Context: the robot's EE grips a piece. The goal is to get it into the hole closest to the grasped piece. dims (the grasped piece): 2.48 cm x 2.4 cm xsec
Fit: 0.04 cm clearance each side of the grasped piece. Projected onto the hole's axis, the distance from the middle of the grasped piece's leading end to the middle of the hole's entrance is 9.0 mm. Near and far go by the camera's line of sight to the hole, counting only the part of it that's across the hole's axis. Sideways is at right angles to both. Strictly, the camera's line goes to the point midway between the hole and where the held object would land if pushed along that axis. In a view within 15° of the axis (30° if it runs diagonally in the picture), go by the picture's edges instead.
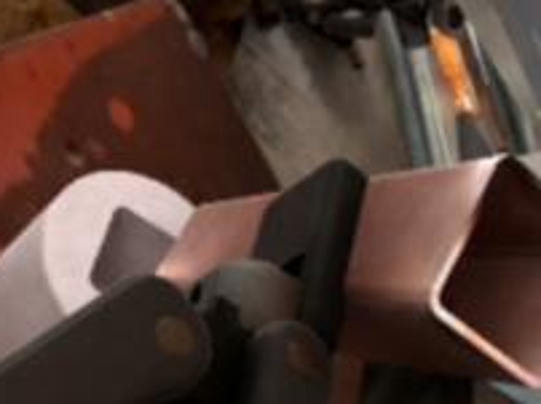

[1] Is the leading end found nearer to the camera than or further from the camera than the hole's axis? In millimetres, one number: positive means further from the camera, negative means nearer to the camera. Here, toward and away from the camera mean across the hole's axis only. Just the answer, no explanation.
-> 8.8
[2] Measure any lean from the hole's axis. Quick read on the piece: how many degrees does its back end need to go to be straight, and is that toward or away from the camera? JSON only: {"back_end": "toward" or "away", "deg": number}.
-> {"back_end": "away", "deg": 25}
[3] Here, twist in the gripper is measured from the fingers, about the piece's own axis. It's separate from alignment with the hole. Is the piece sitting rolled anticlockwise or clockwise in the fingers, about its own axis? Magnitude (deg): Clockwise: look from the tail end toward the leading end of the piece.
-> Clockwise, 1°
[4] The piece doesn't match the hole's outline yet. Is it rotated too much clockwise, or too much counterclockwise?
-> It's rotated too much clockwise.
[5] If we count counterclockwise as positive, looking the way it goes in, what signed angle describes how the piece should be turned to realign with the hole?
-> 3°
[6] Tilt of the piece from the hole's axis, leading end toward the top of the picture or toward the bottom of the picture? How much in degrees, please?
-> Up, 12°
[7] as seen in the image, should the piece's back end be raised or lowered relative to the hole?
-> it should be raised.
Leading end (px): [213, 270]
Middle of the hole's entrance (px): [146, 267]
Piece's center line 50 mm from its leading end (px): [314, 271]
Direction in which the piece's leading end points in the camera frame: [-0.46, -0.01, 0.89]
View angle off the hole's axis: 40°
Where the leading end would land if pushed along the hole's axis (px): [193, 284]
